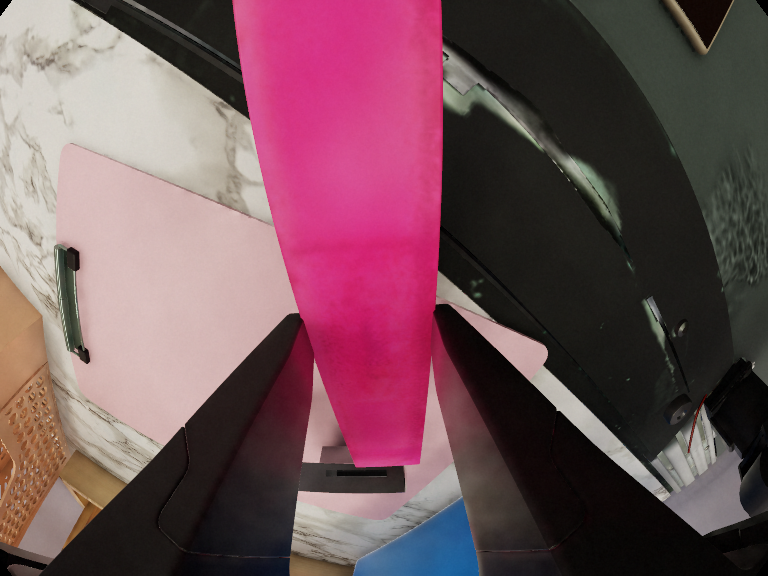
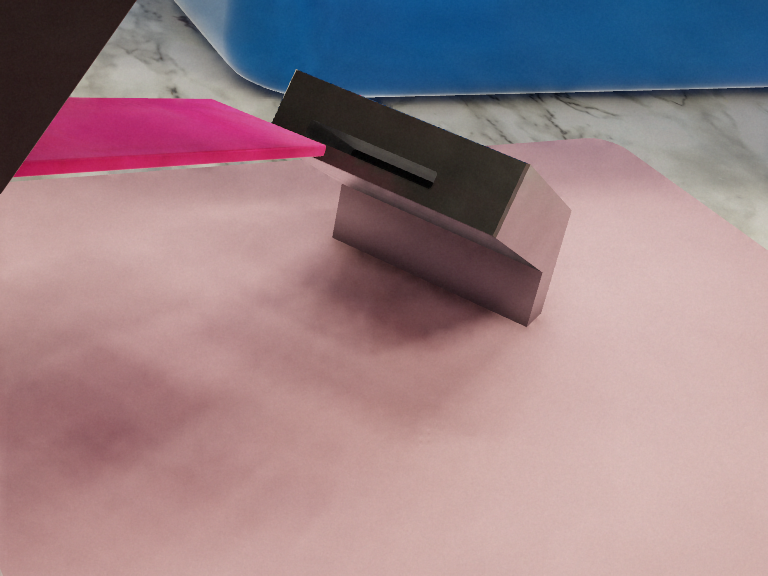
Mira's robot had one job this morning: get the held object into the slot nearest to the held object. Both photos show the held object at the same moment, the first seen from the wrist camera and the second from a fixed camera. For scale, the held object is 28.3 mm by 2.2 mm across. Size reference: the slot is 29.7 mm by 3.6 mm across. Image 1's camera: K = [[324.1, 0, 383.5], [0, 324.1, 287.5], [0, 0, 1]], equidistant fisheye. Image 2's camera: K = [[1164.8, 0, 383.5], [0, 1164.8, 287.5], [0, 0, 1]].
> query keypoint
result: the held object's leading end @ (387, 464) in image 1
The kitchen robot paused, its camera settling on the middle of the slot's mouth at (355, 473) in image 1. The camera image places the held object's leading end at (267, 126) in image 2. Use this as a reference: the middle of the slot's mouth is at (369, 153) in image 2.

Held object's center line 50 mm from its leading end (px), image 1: (380, 413)
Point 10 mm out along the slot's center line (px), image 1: (352, 473)
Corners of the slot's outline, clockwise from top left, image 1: (325, 469), (386, 469), (386, 476), (325, 476)
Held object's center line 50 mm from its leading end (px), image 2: (86, 131)
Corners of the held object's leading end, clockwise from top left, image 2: (212, 98), (327, 145), (324, 156), (210, 109)
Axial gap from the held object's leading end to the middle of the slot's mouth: 12.5 mm
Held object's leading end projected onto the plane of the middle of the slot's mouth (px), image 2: (293, 143)
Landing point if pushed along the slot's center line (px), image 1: (389, 464)

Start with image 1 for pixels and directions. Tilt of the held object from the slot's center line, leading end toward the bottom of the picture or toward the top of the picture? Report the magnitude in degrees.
Down, 18 deg

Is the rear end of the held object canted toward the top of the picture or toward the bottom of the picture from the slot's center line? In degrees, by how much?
Up, 18 deg

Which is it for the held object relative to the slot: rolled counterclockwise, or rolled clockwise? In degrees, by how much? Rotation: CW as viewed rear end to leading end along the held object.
Counterclockwise, 1 deg

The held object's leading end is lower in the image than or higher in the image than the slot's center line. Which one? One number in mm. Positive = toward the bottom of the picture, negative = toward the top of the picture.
-4.7

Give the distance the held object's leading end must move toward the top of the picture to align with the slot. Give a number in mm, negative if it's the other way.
-4.7

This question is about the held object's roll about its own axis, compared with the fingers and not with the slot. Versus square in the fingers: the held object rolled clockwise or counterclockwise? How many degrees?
0 deg

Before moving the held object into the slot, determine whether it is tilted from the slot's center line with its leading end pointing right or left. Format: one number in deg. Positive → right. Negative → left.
-2

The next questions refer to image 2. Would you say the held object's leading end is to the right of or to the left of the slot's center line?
Left

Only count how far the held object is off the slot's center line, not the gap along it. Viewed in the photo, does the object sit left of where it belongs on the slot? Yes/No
Yes
